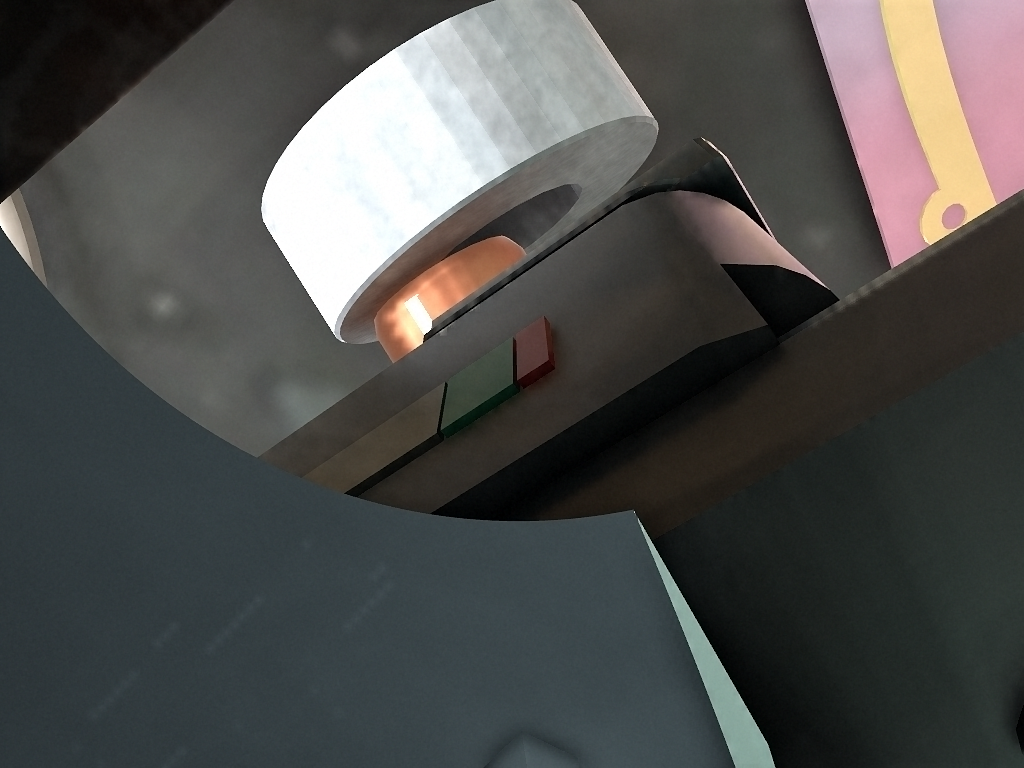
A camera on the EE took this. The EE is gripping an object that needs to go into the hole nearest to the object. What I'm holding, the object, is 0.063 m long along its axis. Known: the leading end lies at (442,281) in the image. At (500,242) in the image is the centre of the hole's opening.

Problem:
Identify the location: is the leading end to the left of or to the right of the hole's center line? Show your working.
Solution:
Leading end at (442,281), hole at (500,242)
Gap along the axis ≈ 1.1 mm
Pushed straight in, it lands at (438,275)
Its miss has a component of 70.0 px left
Scale that way ≈ 6.44 px/mm
Offset = 70.0 / 6.44 = 10.9 mm
=> Left
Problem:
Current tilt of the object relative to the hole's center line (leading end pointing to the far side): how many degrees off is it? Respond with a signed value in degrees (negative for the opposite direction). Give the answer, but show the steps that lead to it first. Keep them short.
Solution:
Leading end at (442,281)
10 mm back along its center line: (477,336)
If it were straight, that would be at (477,336)
The difference has a component of 0.1 px to the far side
At about 0.93 px/mm, that's 0.1 / 0.93 = 0.1 mm
Its rear end leans asin(0.1 / 10) = 1° that way, so its leading end points to the near side
=> -1
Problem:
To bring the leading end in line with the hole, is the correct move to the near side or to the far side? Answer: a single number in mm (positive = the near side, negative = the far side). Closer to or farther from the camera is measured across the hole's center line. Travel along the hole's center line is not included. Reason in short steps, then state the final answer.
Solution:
Leading end at (442,281), hole at (500,242)
Gap along the axis ≈ 1.1 mm
Pushed straight in, it lands at (438,275)
Its miss has a component of 6.8 px to the near side
Scale that way ≈ 1.41 px/mm
Offset = 6.8 / 1.41 = 4.8 mm
=> -4.8
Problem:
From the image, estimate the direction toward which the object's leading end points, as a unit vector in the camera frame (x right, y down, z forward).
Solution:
[-0.54, -0.84, 0.05]
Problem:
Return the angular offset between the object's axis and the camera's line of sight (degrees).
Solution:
78°
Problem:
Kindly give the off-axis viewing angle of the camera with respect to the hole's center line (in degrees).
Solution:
78°
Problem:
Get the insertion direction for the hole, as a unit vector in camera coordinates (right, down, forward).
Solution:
[-0.54, -0.84, 0.06]
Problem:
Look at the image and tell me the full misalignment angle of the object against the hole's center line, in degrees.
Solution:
1°
